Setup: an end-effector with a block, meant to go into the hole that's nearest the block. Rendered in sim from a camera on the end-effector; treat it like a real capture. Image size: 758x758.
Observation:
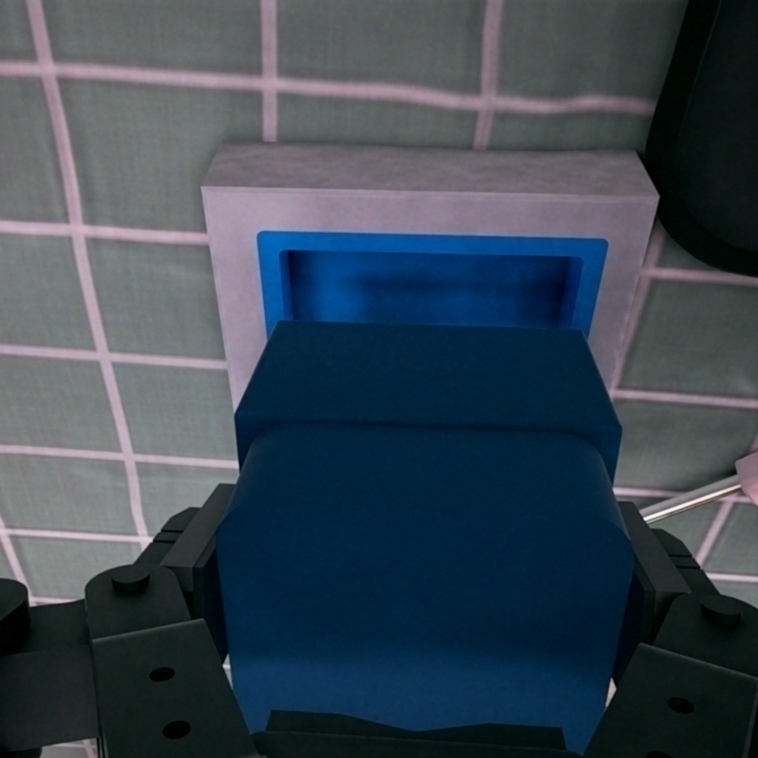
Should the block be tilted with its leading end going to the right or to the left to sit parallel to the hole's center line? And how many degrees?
left, 1°
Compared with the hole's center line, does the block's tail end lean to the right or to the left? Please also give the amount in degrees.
left, 1°
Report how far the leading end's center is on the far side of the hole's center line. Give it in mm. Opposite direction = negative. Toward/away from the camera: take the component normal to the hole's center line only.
8
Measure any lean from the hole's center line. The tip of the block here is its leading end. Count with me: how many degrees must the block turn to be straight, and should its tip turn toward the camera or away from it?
12 degrees, toward the camera.
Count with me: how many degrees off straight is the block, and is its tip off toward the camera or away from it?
12 degrees, away from the camera.
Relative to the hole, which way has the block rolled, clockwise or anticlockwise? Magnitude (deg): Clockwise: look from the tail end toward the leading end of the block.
anticlockwise, 1°
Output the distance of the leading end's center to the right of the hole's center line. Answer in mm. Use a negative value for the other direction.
-1
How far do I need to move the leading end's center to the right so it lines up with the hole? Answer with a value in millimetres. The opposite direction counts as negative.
1
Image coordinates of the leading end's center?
(423, 454)
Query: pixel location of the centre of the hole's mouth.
(424, 372)
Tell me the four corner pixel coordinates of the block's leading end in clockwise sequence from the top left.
(274, 319), (585, 328), (551, 570), (289, 558)
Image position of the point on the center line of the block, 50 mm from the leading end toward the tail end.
(418, 618)
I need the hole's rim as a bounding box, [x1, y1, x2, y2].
[278, 249, 584, 471]
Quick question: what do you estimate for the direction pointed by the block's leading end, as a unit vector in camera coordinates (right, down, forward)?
[0.07, -0.46, 0.88]
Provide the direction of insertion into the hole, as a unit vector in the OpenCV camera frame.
[0.03, -0.63, 0.77]
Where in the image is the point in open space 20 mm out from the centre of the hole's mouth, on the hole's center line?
(425, 430)
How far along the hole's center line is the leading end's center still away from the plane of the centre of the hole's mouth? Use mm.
20 mm
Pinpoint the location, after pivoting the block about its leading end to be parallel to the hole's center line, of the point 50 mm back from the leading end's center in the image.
(426, 658)
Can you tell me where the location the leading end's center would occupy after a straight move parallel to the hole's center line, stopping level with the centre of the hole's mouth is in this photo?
(422, 396)
